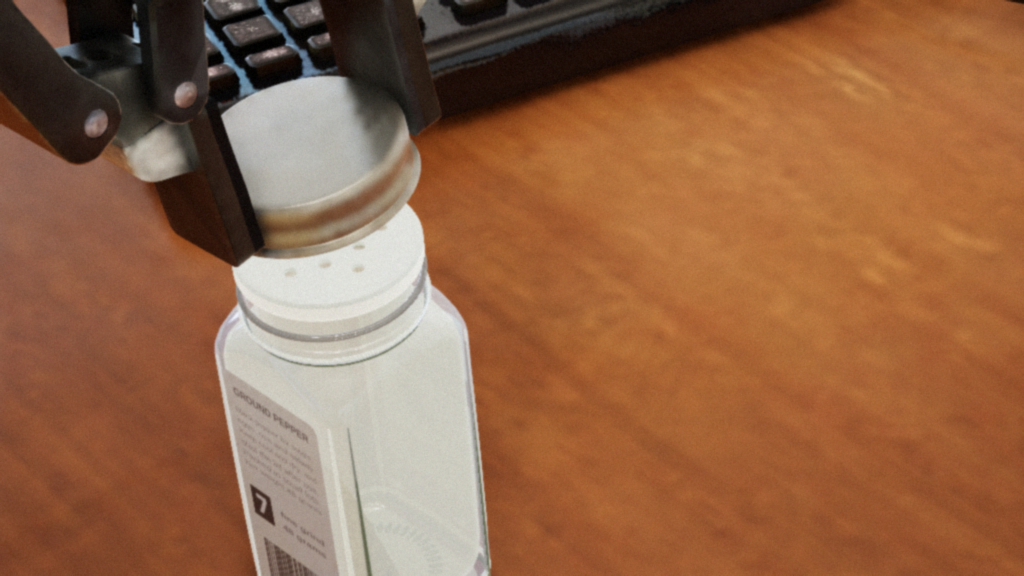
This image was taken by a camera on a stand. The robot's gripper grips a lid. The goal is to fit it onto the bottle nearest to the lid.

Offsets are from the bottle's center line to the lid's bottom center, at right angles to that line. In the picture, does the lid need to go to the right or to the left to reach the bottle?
It needs to go to the right.

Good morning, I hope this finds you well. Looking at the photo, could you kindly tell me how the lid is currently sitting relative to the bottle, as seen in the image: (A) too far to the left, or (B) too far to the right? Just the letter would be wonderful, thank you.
A

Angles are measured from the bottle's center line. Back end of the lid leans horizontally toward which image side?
Left

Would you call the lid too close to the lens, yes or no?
Yes

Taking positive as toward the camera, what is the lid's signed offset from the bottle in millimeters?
+1.6 mm

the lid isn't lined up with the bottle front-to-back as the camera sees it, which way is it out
forward, toward the camera
